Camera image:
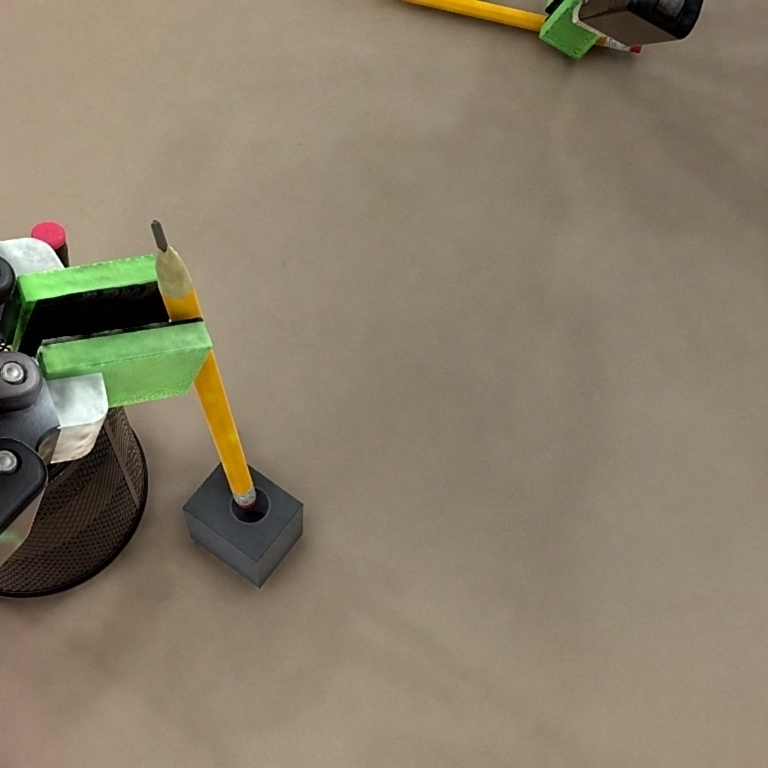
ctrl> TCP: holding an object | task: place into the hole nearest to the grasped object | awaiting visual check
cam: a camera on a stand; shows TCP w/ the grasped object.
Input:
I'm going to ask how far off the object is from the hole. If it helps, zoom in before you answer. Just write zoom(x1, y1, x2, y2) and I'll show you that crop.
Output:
zoom(200, 450, 300, 550)
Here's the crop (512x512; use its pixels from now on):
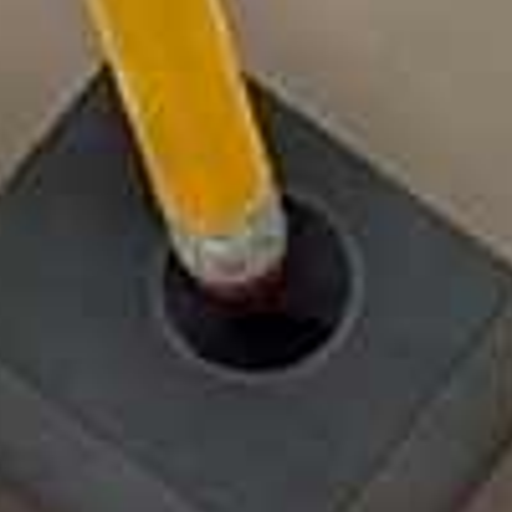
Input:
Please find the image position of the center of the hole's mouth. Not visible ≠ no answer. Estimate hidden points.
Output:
[256, 282]
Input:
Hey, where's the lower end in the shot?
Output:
[236, 250]
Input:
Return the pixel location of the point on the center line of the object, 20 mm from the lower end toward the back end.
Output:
[206, 159]
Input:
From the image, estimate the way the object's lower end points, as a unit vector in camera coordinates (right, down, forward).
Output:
[-0.02, 0.39, 0.92]
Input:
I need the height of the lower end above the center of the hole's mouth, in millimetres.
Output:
1.5
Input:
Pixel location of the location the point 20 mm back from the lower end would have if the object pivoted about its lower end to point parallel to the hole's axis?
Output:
[224, 150]
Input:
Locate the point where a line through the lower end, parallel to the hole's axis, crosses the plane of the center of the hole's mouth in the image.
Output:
[237, 258]
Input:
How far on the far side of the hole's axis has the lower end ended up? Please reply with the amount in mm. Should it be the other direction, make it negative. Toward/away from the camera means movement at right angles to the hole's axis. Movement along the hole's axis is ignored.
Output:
1.9
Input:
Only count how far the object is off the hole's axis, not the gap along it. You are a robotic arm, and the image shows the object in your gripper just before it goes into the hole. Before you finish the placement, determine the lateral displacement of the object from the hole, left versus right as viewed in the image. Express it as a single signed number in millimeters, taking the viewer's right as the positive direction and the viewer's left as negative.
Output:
-1.1 mm
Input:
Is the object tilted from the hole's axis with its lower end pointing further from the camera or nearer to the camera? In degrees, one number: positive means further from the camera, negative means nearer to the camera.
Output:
1
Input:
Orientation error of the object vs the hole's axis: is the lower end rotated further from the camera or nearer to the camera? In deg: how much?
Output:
1° further
